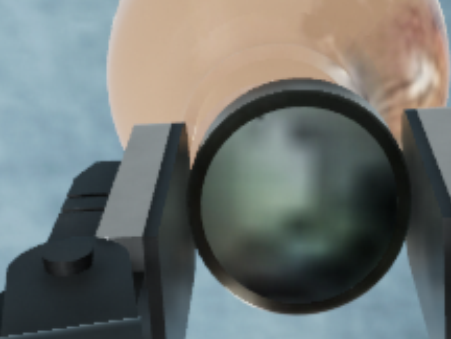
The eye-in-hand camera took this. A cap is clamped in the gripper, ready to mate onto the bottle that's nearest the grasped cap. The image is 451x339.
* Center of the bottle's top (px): (276, 164)
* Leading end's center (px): (298, 181)
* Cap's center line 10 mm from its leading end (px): (297, 196)
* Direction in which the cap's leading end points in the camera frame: [0.01, -0.04, 1.00]
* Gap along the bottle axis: 8.0 mm
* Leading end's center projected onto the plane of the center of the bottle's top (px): (297, 160)
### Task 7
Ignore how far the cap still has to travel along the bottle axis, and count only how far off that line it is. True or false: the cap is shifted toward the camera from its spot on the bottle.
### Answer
True
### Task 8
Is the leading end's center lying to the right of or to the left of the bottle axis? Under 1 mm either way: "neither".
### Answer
Right
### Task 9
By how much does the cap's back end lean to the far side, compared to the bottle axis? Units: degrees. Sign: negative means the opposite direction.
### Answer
-11
